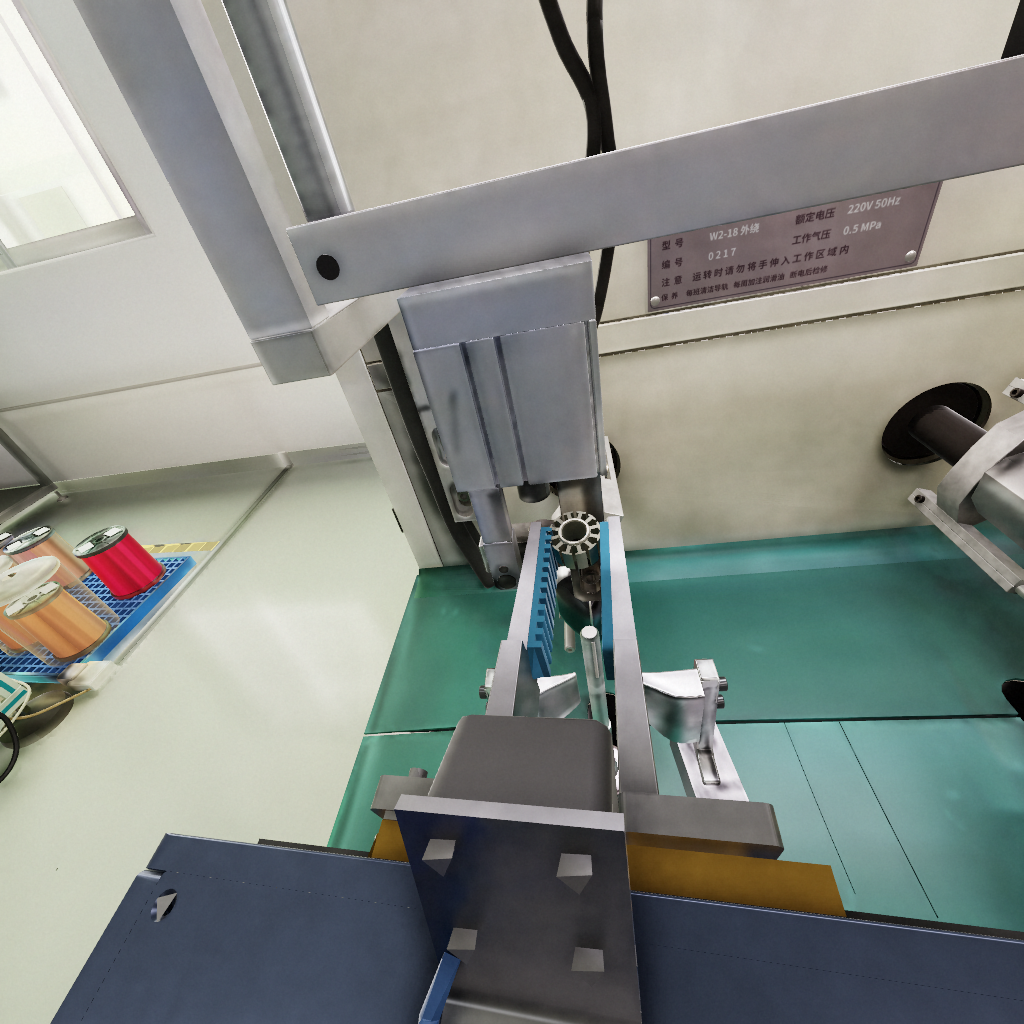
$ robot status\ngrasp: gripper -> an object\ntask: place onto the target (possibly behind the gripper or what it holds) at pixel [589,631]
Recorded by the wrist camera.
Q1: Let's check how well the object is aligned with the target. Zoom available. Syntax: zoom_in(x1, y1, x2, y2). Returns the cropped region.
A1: zoom_in(500, 500, 710, 710)
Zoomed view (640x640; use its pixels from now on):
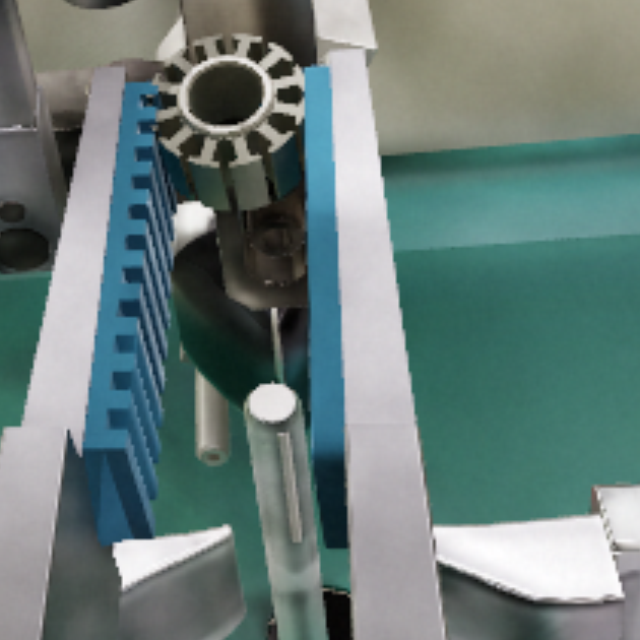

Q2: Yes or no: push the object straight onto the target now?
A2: No. Tilt the object's rear end 3 degrees right and 15 degrees to the far side, pivoting on its lower end. Move the object 5.9 mm to the near side. Then slide it straight on.

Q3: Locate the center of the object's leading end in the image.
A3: (237, 148)

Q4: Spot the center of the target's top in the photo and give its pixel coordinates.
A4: (272, 401)

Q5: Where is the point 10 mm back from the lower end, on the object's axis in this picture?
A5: (226, 100)

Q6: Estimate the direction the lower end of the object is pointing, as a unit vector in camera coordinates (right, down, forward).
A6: [0.23, 0.59, 0.77]

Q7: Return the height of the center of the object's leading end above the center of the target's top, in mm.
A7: 38.7 mm

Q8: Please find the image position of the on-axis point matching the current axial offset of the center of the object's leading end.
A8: (243, 184)

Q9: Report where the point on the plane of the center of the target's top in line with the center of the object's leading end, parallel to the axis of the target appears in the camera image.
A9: (265, 365)

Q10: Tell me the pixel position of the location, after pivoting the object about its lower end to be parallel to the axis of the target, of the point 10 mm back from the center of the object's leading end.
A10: (228, 82)
